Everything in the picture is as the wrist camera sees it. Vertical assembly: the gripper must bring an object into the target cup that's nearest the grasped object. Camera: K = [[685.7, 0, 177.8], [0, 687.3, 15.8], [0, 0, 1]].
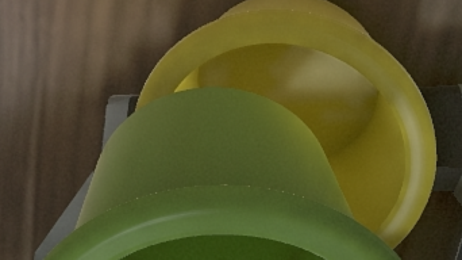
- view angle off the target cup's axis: 30°
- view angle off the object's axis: 35°
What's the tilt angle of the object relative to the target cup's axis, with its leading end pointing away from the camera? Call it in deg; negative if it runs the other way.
-1
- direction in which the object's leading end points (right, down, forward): [0.02, -0.36, 0.93]
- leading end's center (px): (212, 191)
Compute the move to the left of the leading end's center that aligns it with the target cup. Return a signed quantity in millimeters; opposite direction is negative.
-10
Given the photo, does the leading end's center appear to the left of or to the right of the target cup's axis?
left
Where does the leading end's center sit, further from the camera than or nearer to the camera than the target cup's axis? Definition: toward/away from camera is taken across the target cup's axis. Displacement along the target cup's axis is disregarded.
further
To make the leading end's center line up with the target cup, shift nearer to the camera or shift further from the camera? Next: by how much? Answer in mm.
2 mm nearer
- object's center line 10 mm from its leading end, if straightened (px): (202, 227)
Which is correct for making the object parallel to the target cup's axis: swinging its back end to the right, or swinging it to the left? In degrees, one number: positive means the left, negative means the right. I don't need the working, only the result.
10
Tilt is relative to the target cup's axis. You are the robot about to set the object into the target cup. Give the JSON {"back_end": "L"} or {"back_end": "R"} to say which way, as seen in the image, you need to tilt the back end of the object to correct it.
{"back_end": "L"}
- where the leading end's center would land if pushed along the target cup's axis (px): (221, 156)
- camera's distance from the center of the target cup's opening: 12.8 cm
